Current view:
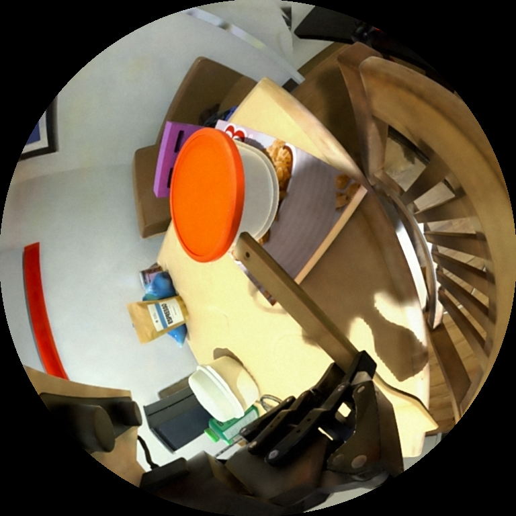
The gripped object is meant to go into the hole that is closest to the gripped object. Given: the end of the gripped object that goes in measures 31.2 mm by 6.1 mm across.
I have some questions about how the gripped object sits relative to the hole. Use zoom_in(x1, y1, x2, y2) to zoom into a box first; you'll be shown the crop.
zoom_in(90, 80, 330, 320)
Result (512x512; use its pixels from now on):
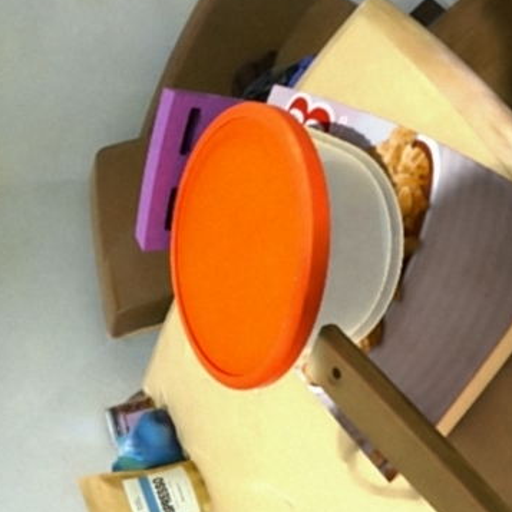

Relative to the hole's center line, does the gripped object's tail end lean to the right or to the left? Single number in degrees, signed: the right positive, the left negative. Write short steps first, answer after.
Leading end at (317,346)
50 mm back along its center line: (389,426)
If it were straight, that would be at (387,427)
The difference has a component of 3.0 px to the right
At about 2.46 px/mm, that's 3.0 / 2.46 = 1.2 mm
Its tail end leans asin(1.2 / 50) = 1° that way, so its leading end points to the left
=> +1

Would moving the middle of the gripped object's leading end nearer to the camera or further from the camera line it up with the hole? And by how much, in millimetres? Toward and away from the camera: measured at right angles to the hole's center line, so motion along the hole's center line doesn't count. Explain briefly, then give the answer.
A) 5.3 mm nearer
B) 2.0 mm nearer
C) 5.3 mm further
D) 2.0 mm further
Leading end at (317,346), hole at (173,209)
Gap along the axis ≈ 164.7 mm
Pushed straight in, it lands at (193,200)
Its miss has a component of 6.0 px further from the camera
Scale that way ≈ 1.13 px/mm
Offset = 6.0 / 1.13 = 5.3 mm
=> A

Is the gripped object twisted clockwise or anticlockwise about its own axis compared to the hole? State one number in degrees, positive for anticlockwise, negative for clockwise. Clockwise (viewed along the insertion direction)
+3
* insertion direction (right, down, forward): [-0.61, -0.69, 0.39]
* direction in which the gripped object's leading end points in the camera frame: [-0.63, -0.69, 0.36]
